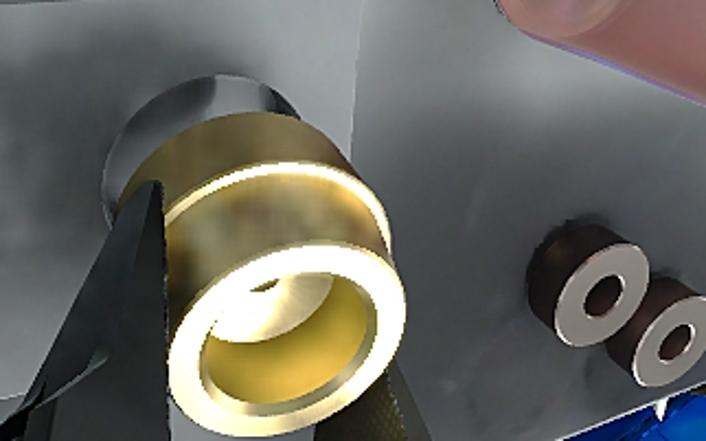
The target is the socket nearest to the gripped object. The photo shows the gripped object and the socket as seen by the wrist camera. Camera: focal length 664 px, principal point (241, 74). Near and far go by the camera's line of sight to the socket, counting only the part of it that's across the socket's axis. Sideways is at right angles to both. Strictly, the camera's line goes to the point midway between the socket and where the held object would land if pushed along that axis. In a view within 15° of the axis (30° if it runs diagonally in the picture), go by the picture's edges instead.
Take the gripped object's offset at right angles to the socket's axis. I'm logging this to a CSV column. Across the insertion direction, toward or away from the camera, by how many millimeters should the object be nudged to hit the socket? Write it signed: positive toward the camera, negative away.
-3.0

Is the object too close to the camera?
Yes.

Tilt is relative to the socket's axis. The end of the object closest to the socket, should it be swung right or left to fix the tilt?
It should be swung left.

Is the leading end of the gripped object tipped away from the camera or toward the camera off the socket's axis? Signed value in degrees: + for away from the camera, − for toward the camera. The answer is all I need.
-2

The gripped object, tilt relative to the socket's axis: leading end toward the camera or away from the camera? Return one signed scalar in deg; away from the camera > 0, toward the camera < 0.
-2

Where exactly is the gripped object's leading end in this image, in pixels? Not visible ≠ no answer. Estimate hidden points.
(237, 220)

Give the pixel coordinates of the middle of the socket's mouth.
(211, 178)

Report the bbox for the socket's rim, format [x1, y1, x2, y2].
[102, 75, 310, 272]

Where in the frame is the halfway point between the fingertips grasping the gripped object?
(252, 237)

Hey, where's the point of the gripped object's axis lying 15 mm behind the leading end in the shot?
(263, 283)

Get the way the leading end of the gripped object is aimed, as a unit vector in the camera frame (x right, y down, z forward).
[-0.26, -0.41, 0.88]

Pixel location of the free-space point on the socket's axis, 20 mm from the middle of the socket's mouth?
(248, 234)

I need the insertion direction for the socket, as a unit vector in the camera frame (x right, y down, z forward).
[-0.34, -0.32, 0.89]

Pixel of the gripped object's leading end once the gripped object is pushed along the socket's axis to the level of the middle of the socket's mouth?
(203, 168)
